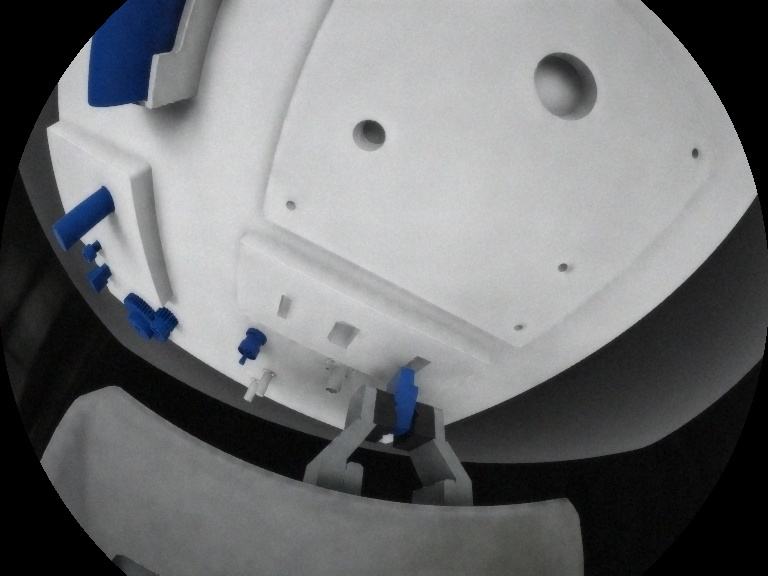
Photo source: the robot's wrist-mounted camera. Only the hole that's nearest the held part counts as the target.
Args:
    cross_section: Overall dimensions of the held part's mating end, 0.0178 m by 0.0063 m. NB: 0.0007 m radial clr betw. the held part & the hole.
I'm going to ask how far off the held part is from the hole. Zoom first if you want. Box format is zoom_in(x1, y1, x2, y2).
zoom_in(320, 310, 460, 450)
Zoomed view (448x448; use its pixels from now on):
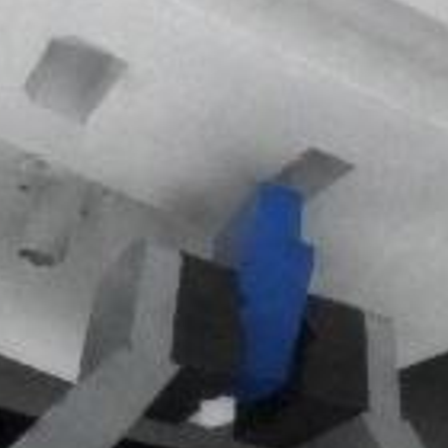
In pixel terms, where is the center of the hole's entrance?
(297, 185)
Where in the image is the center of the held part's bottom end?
(256, 217)
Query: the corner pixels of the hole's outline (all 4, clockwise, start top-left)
(242, 200), (311, 147), (357, 167), (284, 217)
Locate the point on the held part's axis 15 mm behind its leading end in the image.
(247, 310)
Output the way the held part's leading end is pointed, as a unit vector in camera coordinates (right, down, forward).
[0.12, -0.63, 0.77]
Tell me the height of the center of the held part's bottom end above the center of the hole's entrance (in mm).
8 mm
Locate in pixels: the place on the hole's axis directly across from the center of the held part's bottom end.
(289, 228)
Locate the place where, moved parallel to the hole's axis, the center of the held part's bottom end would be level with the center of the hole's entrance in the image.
(265, 173)
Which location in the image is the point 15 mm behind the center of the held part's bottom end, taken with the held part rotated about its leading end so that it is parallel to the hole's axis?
(237, 312)
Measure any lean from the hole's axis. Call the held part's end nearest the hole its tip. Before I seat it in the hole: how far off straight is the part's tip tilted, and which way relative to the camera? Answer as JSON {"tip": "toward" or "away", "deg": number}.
{"tip": "away", "deg": 4}
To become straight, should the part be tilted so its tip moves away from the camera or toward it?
It should be tilted so its tip moves toward the camera.
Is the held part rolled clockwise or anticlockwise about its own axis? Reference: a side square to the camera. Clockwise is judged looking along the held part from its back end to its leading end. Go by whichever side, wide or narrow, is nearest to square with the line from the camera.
Clockwise
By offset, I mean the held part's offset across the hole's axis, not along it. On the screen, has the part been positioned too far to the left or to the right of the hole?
It has been positioned too far to the left.
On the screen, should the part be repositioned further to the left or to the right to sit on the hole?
It should be repositioned further to the right.
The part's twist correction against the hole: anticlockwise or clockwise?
The twist correction is clockwise.
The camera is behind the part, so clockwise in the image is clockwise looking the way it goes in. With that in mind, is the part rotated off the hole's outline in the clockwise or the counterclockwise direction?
It's rotated off in the counterclockwise direction.
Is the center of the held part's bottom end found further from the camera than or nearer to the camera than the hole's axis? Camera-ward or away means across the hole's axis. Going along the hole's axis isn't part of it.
Nearer
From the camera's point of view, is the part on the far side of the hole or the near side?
The near side
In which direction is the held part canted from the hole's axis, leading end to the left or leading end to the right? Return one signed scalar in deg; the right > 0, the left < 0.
-5
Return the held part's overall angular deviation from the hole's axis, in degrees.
6°
